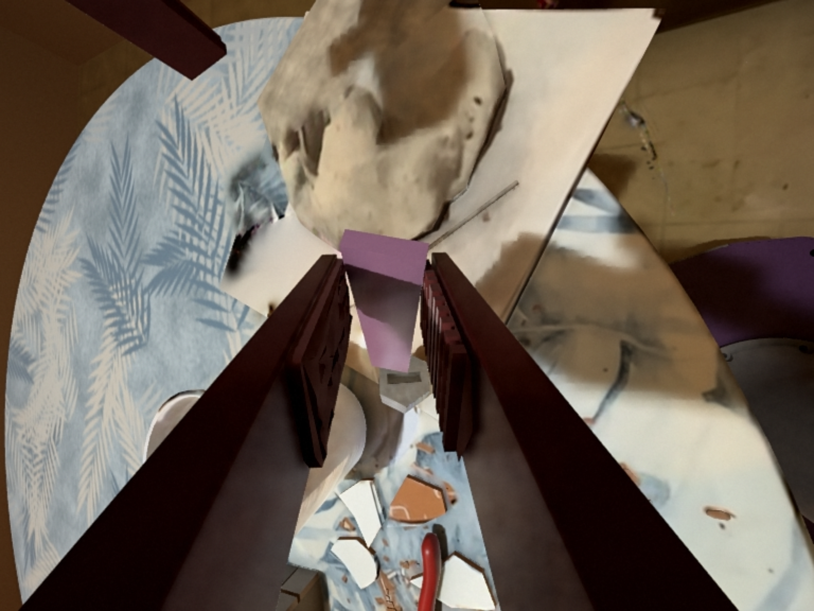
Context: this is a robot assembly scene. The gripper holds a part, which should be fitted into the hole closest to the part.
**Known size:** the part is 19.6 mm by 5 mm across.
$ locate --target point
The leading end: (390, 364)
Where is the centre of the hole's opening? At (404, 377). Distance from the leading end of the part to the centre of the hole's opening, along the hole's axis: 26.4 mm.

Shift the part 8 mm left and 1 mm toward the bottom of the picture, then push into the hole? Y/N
No. That move goes the wrong way. Turn the part 15° counterclockwise, as seen from its tail end. Move the part 8 mm right and 1 mm toward the bottom of the picture. Then slide it straight in.
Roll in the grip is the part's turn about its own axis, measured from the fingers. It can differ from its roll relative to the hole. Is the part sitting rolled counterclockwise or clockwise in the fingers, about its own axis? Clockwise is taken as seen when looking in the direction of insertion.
clockwise
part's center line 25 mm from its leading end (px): (389, 350)
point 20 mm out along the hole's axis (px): (405, 369)
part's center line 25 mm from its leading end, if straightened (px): (389, 350)
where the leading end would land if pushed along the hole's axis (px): (391, 375)
